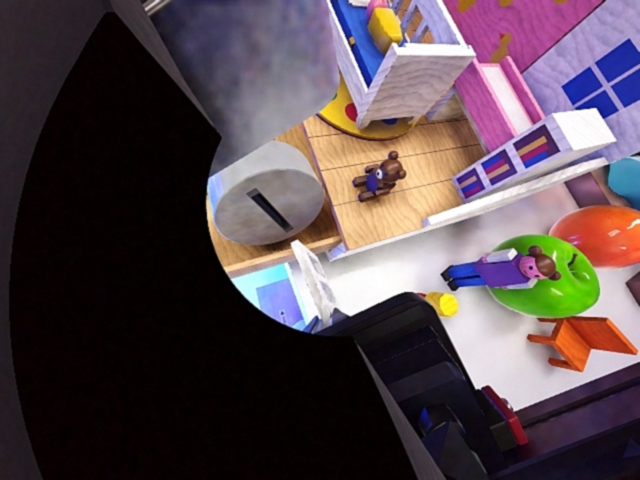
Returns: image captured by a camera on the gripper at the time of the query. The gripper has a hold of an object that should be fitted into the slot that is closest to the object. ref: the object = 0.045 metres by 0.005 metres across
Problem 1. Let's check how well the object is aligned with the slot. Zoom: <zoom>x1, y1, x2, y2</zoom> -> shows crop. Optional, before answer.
<zoom>170, 130, 370, 330</zoom>
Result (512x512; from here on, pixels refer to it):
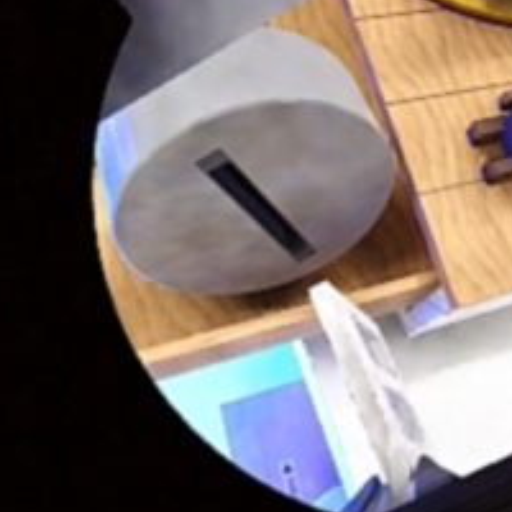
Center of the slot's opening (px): (265, 214)
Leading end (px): (346, 309)
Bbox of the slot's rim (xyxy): [207, 160, 310, 256]
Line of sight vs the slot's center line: 52°
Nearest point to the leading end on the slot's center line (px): (295, 294)
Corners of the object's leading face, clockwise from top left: (306, 289), (325, 279), (377, 324), (362, 331)

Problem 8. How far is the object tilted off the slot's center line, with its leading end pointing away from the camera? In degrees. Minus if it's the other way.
-5

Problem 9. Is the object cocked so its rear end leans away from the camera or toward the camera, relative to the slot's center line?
Away
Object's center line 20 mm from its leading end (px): (375, 376)

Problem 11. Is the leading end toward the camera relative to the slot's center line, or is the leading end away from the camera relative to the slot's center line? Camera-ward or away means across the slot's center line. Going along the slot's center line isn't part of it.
Away

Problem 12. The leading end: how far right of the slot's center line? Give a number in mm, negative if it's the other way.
10.6
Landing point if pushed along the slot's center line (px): (316, 236)
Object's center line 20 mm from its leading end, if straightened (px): (373, 374)
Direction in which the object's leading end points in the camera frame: [-0.40, -0.83, 0.38]
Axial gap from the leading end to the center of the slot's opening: 25.5 mm
